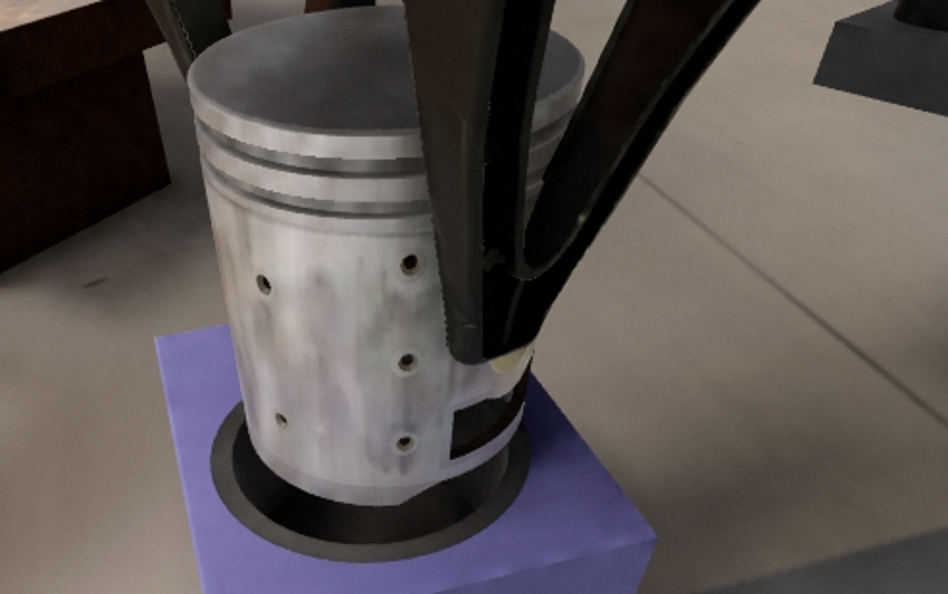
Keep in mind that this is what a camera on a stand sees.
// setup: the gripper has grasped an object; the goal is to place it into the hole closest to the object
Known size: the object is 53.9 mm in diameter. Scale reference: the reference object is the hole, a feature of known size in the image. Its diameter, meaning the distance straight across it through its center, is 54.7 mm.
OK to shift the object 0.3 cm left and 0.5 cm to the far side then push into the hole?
No. That move goes the wrong way. Move the object 0.3 cm left and 0.5 cm to the near side. Then guide it straight in.

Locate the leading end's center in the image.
(383, 411)

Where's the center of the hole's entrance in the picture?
(368, 444)

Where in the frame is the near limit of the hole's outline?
(370, 544)

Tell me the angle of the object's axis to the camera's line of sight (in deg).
52.9°

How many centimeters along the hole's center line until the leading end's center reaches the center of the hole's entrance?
0.4 cm

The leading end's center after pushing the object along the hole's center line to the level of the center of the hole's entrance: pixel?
(383, 426)
